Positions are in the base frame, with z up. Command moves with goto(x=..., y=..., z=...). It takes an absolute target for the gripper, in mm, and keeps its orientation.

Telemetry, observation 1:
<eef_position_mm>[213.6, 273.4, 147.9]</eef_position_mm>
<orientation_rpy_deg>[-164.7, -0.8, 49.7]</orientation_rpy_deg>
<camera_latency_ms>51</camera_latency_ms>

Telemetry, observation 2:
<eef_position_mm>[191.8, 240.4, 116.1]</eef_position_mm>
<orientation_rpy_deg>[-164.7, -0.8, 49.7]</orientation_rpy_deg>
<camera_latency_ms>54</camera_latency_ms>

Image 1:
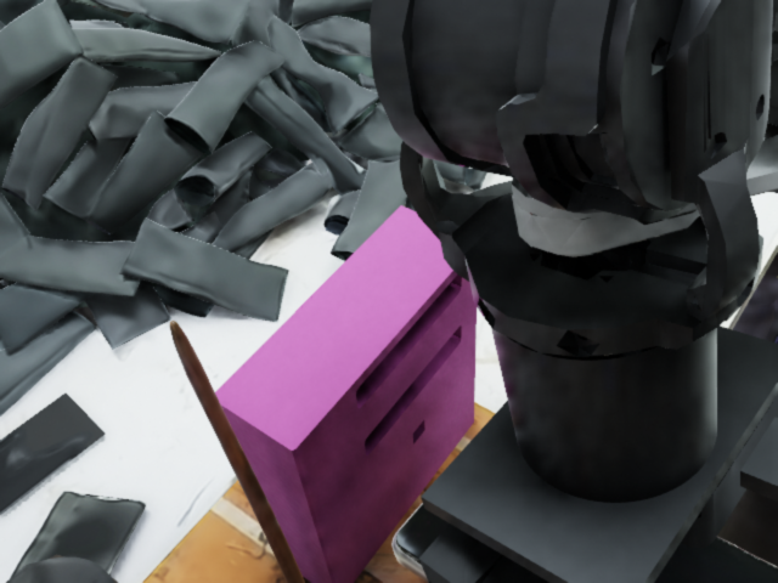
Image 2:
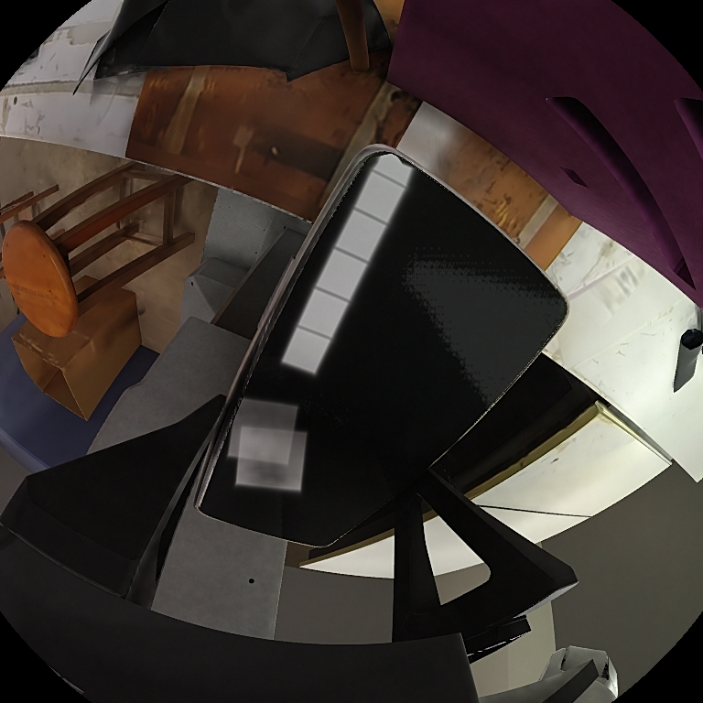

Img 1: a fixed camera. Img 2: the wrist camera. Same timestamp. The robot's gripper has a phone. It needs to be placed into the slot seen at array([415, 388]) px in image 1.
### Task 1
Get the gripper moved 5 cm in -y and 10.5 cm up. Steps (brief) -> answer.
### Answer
Now at [191.8, 240.4, 116.1]
Move by [0.0, -50.0, 105.0]
x: 191.8 + 0.0 = 191.8
y: 240.4 - 50.0 = 190.4
z: 116.1 + 105.0 = 221.1
=> goto(x=191.8, y=190.4, z=221.1)
